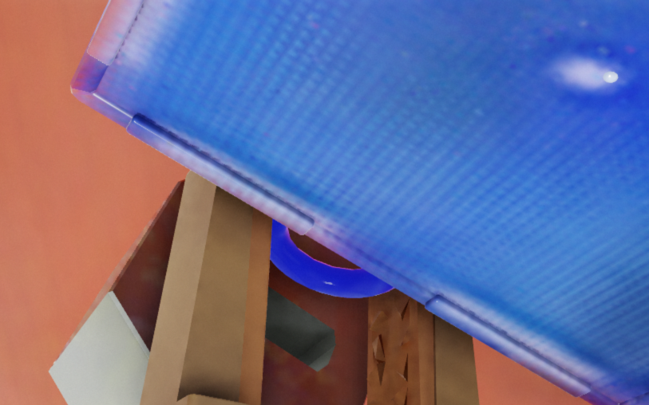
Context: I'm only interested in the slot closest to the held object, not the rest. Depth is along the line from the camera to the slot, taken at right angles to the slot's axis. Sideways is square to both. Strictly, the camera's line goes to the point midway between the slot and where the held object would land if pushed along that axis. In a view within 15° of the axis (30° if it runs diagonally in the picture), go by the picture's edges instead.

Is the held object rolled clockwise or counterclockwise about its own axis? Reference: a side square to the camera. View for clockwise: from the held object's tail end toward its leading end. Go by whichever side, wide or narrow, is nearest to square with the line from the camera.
Counterclockwise

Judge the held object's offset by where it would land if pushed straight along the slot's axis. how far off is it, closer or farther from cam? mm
closer, 1.8 mm

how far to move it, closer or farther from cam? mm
farther, 1.8 mm

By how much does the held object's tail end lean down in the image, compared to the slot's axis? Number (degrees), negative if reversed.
1.0

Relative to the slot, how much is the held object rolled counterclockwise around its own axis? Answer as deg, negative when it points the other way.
4.6

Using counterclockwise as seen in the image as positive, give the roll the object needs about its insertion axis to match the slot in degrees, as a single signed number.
-4.6

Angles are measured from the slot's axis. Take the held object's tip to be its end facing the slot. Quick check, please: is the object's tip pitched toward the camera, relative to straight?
No

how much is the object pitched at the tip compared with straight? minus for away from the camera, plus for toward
-3.1°

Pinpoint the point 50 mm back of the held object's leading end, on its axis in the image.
(537, 63)

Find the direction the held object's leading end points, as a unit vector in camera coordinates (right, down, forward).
[-0.44, 0.42, 0.79]

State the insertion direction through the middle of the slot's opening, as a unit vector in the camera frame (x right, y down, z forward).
[-0.46, 0.46, 0.76]

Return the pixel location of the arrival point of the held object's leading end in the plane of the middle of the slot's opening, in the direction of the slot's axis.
(255, 314)

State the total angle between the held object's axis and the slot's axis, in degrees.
3.3°
